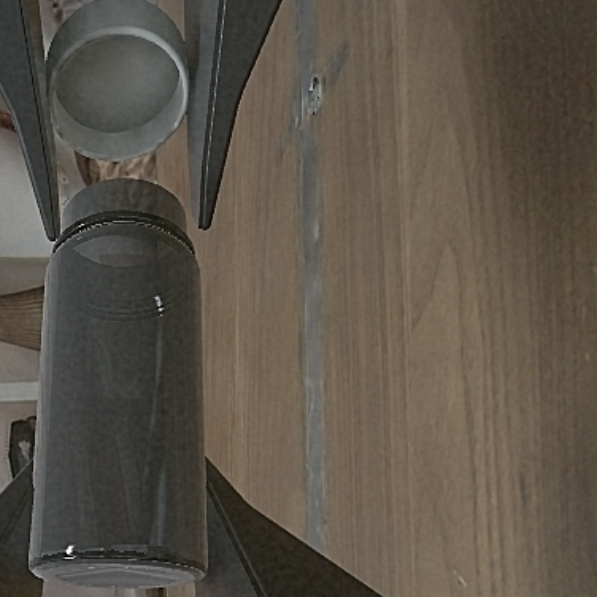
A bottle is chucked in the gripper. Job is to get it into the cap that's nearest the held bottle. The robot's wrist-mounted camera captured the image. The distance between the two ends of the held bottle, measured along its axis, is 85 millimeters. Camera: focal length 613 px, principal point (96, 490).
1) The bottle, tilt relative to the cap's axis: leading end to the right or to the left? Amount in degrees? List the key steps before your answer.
Leading end at (123, 226)
50 mm back along its center line: (120, 416)
If it were straight, that would be at (136, 412)
The difference has a component of 17.1 px to the left
At about 4.61 px/mm, that's 17.1 / 4.61 = 3.7 mm
Its rear end leans asin(3.7 / 50) = 4° that way, so its leading end points to the right
=> Right, 4 deg

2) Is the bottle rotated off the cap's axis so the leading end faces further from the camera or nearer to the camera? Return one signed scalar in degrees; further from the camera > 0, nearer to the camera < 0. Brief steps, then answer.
If it were straight, the bottle would be seen about 48° from end-on
It's seen about 50° from end-on
Its rear end leans 50 - 48 = 2° further from the camera, so its leading end points nearer to the camera
=> -2

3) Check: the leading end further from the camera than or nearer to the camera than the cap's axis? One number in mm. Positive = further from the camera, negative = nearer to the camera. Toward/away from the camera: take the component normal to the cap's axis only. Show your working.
Leading end at (123, 226), cap at (118, 102)
Gap along the axis ≈ 31.0 mm
Pushed straight in, it lands at (117, 131)
Its miss has a component of 27.8 px further from the camera
Scale that way ≈ 3.56 px/mm
Offset = 27.8 / 3.56 = 7.8 mm
=> 7.8

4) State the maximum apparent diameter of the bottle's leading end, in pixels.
125 px

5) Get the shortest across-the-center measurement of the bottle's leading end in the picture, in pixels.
88 px

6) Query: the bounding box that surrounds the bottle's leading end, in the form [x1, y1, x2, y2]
[61, 177, 186, 266]

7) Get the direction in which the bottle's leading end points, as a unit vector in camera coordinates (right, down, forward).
[0.03, -0.96, 0.29]
